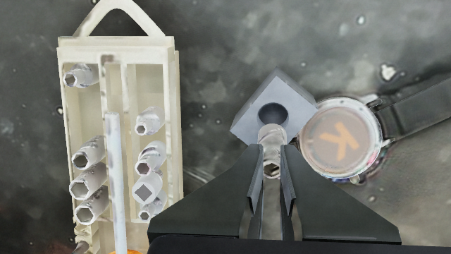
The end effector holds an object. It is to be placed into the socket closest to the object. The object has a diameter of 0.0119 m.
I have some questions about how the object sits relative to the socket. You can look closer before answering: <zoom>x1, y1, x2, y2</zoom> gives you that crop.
<zoom>200, 80, 310, 190</zoom>
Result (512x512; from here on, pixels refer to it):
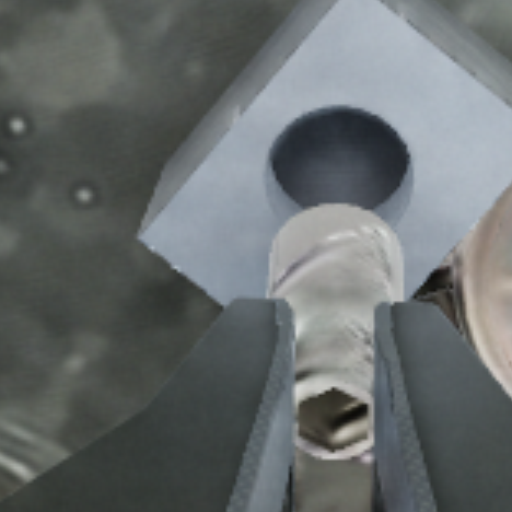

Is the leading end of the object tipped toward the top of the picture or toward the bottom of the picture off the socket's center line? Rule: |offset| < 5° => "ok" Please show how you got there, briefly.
Leading end at [336, 257]
20 mm back along its center line: [334, 385]
If it were straight, that would be at [333, 323]
The difference has a component of 64.3 px toward the bottom of the picture
At about 11.55 px/mm, that's 64.3 / 11.55 = 5.6 mm
Its rear end leans asin(5.6 / 20) = 16° that way, so its leading end points toward the top of the picture
So: up

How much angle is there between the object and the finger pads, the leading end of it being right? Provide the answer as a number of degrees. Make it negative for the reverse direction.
0

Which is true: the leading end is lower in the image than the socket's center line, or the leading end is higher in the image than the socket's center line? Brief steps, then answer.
Leading end at [336, 257], socket at [338, 178]
Gap along the axis ≈ 18.2 mm
Pushed straight in, it lands at [337, 208]
Its miss has a component of 29.2 px toward the bottom of the picture
Scale that way ≈ 9.77 px/mm
Offset = 29.2 / 9.77 = 3.0 mm
So: lower

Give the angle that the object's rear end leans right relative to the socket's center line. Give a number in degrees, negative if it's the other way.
0

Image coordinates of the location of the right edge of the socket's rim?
[414, 180]

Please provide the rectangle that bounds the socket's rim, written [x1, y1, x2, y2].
[263, 105, 414, 251]

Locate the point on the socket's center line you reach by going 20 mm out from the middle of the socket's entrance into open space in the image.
[336, 231]

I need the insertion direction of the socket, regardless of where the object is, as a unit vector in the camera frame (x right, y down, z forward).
[0.11, -0.25, 0.96]
